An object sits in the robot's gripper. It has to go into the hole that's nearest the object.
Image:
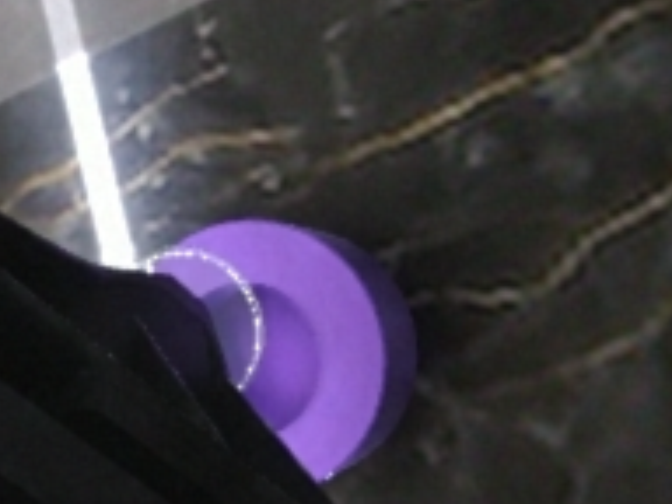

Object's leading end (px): (185, 330)
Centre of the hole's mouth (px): (243, 360)
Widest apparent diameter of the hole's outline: 157 px
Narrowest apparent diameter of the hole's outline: 147 px
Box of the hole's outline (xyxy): [172, 281, 320, 438]
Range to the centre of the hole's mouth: 22.9 cm
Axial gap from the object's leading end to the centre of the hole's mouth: 26 mm
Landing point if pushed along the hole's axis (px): (231, 327)
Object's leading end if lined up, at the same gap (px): (198, 367)

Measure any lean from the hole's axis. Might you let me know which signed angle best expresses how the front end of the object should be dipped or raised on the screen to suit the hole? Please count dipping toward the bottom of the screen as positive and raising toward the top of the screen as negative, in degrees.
+8°

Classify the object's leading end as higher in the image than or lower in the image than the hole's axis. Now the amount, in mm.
Higher, 8 mm

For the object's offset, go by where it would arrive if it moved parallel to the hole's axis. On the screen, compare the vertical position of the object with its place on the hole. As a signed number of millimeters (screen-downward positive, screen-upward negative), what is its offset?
-8 mm

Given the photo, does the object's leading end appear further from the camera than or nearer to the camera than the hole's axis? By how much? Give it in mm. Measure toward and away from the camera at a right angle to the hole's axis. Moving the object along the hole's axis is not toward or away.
Further, 2 mm

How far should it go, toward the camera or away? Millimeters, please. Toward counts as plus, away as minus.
+2 mm
